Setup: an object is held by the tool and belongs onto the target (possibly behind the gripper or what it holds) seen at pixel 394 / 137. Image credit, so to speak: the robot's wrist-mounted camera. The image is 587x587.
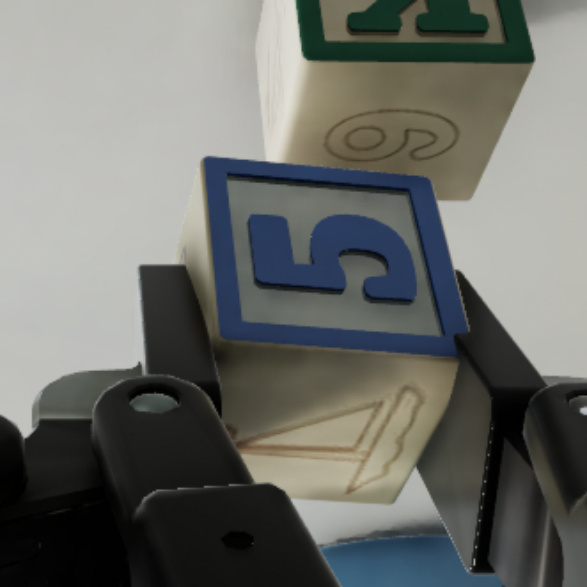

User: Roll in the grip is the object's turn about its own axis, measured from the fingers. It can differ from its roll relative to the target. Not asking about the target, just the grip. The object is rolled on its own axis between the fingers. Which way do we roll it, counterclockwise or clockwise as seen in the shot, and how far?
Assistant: Counterclockwise, 6.3°

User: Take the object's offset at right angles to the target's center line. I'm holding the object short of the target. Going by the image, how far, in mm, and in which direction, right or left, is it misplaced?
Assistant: 15.8 mm, left

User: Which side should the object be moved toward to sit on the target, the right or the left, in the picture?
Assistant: right

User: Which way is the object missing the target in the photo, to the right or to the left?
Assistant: It's missing it to the left.

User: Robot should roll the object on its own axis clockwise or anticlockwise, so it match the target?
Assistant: anticlockwise

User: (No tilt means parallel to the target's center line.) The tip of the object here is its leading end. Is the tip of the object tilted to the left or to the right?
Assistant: The tip is tilted to the left.

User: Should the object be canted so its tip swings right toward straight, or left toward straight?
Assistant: Right

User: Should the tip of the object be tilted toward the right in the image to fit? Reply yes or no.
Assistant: yes

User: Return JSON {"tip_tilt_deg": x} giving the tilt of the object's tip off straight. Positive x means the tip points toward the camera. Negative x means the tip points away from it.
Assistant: {"tip_tilt_deg": -8.8}

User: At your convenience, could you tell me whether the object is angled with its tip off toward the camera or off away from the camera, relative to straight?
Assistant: Away

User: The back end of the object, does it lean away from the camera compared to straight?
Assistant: No

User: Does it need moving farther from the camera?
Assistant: No.

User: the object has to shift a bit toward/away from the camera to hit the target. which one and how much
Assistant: toward, 3.5 mm
